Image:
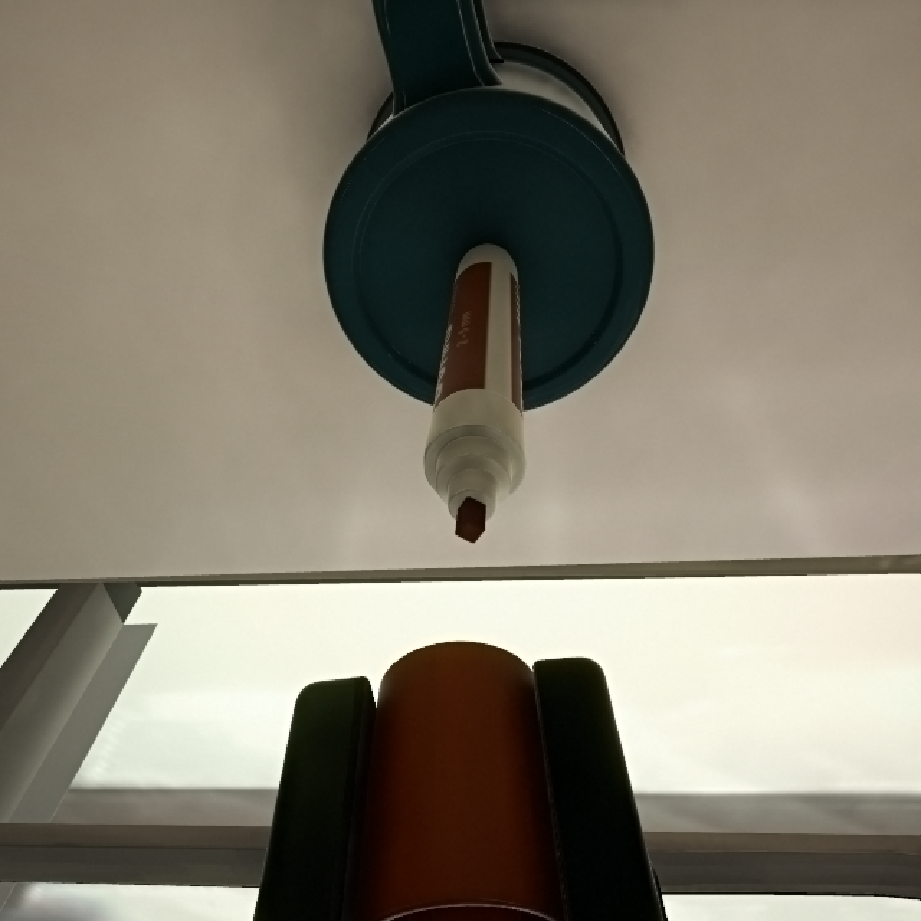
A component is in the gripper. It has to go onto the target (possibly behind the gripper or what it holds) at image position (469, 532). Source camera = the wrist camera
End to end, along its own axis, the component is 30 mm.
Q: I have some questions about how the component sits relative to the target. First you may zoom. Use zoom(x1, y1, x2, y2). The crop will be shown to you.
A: zoom(180, 351, 750, 921)
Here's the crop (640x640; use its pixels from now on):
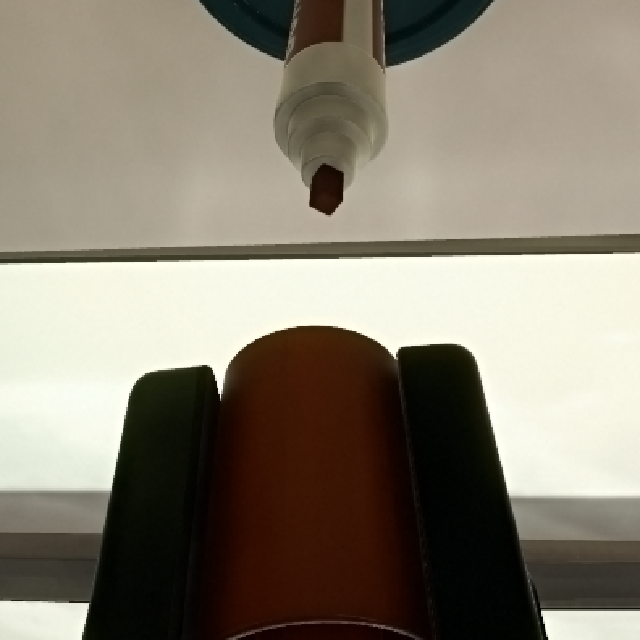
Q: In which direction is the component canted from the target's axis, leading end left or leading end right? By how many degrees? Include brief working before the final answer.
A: Leading end at (313, 381)
20 mm back along its center line: (318, 592)
If it were straight, that would be at (298, 589)
The difference has a component of 19.5 px right
At about 12.31 px/mm, that's 19.5 / 12.31 = 1.6 mm
Its tail end leans asin(1.6 / 20) = 5° that way, so its leading end points left
So: 5° left
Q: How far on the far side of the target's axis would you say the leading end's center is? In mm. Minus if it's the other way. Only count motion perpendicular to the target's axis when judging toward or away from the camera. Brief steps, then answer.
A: Leading end at (313, 381), target at (325, 204)
Gap along the axis ≈ 30.5 mm
Pushed straight on, it lands at (326, 189)
Its miss has a component of 15.1 px closer to the camera
Scale that way ≈ 5.66 px/mm
Offset = 15.1 / 5.66 = 2.7 mm
So: -2.7
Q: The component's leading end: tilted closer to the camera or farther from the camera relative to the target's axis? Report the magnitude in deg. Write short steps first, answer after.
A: If it were straight, the component would be seen about 54° from end-on
It's seen about 54° from end-on
Its tail end leans 54 - 54 = 0°
So: 0°
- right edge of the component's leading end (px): (401, 382)
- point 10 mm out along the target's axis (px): (322, 256)
